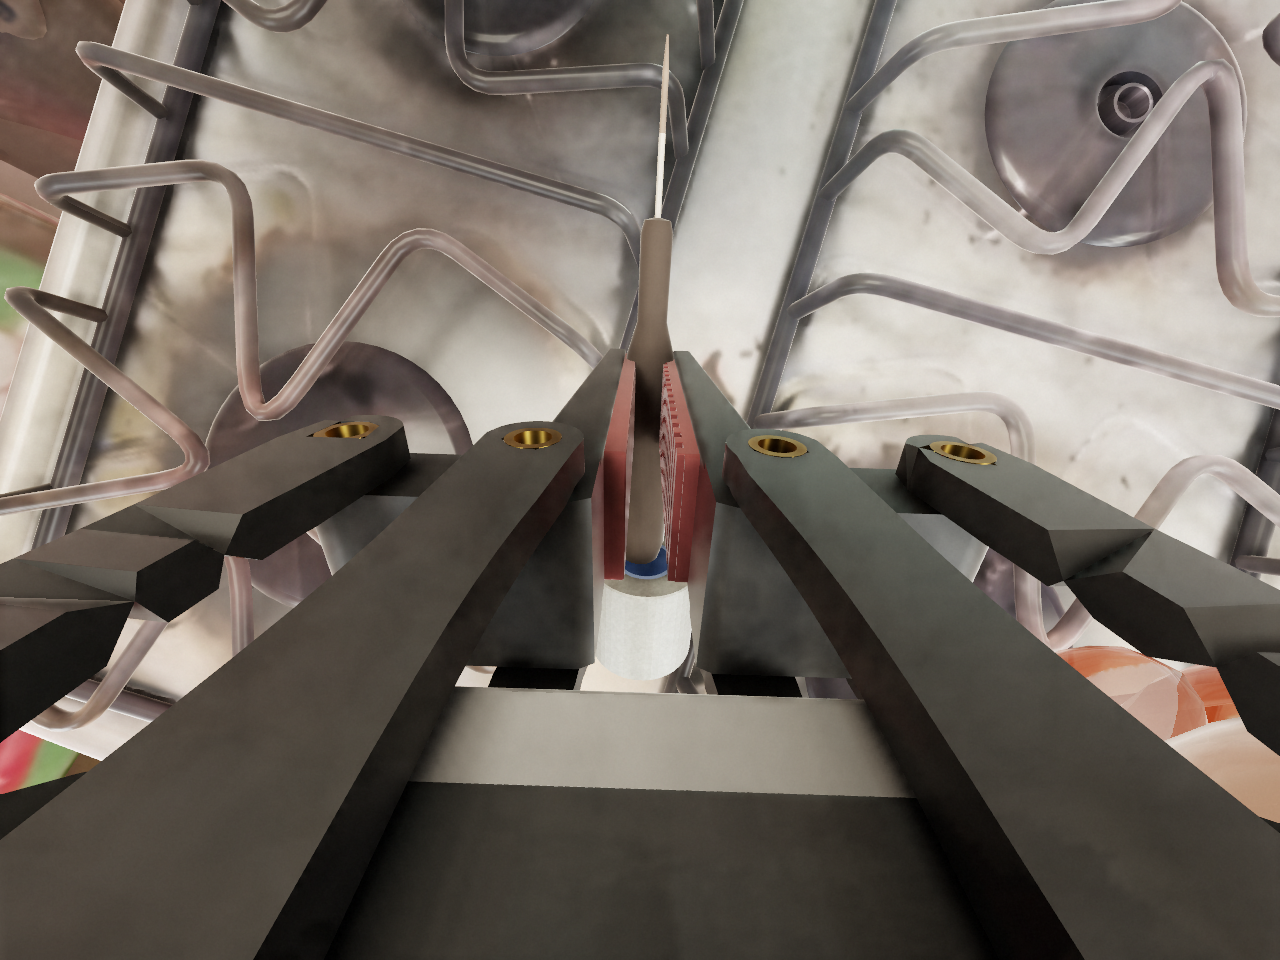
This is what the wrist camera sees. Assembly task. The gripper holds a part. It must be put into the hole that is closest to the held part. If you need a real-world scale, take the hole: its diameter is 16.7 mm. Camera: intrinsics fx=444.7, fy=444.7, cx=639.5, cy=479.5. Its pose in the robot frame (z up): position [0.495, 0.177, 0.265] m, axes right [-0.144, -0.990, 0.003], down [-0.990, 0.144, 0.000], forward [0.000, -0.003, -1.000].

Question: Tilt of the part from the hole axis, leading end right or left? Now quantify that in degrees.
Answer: 0°
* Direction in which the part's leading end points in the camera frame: [-0.04, 0.87, 0.49]
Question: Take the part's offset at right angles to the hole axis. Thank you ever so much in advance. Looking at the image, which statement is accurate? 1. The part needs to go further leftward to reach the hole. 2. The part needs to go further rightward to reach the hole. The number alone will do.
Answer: 2
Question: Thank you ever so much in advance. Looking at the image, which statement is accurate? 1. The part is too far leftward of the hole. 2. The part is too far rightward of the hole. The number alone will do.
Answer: 1
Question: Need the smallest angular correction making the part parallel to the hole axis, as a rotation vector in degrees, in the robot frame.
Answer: [0, 1, 0]
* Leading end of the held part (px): (639, 554)
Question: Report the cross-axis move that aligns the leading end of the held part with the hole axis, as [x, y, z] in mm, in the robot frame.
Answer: [-1.2, -1.7, 1.6]
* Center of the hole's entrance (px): (645, 558)
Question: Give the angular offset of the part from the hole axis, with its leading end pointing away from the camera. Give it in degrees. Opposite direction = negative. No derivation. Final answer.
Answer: 1
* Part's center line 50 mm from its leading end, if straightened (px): (647, 408)
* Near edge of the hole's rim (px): (644, 576)
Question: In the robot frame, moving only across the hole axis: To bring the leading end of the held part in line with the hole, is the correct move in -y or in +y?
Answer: -y
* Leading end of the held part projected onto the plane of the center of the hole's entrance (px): (639, 555)
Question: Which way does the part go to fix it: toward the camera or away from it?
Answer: Toward the camera, 1.7 mm.
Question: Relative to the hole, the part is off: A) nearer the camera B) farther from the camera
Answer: B
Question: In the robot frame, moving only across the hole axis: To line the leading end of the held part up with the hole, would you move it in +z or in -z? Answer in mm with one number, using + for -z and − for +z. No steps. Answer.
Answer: -1.6
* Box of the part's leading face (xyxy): [620, 543, 658, 566]
